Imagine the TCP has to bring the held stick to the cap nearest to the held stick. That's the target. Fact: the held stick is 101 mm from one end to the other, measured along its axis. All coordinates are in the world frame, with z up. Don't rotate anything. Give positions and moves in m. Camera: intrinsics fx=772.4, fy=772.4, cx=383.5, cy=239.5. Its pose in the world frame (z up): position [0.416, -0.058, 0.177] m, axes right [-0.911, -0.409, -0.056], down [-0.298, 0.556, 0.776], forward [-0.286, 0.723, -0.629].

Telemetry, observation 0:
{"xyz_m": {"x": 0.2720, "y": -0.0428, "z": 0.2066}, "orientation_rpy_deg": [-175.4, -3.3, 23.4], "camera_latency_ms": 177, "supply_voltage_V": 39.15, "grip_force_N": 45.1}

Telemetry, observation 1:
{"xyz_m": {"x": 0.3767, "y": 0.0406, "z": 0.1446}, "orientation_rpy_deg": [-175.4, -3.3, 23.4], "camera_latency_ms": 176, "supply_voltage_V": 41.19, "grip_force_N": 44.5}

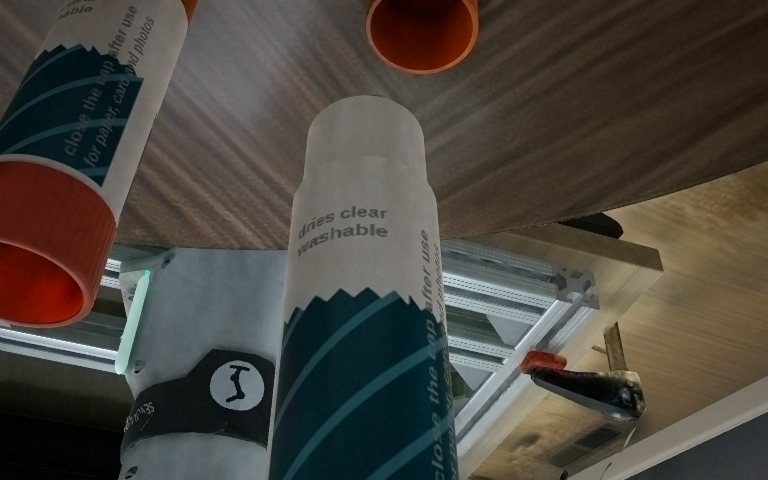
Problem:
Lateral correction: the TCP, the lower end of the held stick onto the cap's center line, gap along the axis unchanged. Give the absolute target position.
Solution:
{"x": 0.3670, "y": 0.0368, "z": 0.1446}
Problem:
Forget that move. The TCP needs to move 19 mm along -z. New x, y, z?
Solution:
{"x": 0.3767, "y": 0.0406, "z": 0.1256}
